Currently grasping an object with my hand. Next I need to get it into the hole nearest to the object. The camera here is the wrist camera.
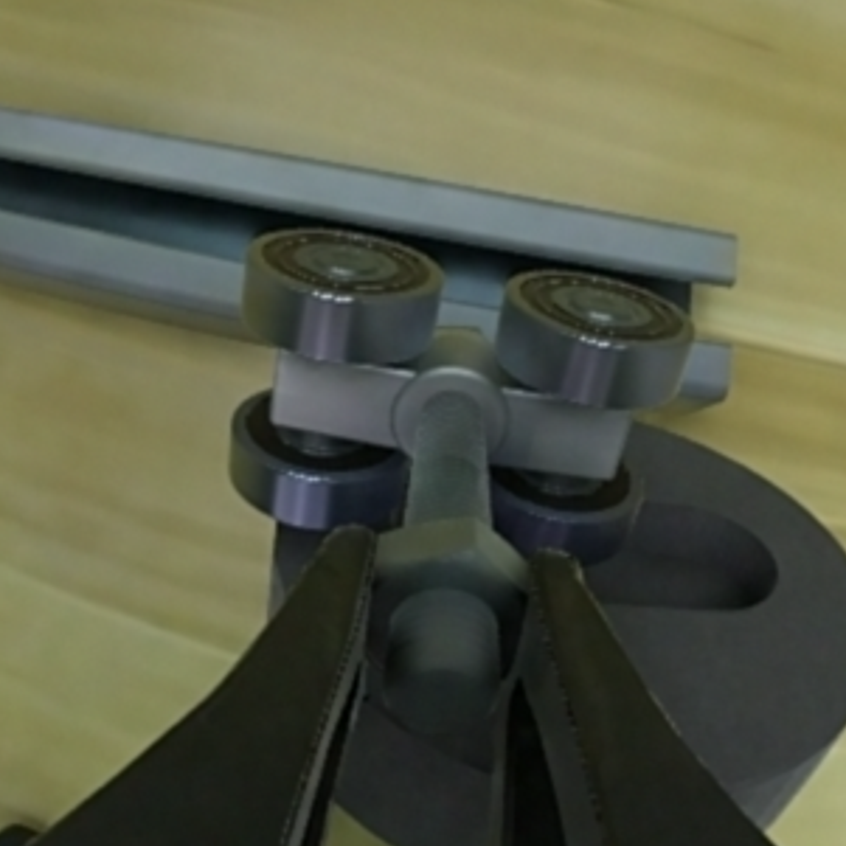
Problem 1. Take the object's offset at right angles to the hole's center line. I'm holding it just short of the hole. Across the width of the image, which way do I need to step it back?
To the right.

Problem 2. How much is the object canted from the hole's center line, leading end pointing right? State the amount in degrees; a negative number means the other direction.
0
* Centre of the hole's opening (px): (593, 544)
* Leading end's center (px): (430, 498)

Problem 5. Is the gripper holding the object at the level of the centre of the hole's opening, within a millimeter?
No
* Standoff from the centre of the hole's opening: 3.8 mm
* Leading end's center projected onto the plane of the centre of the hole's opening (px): (427, 513)
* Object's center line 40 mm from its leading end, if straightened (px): (468, 315)
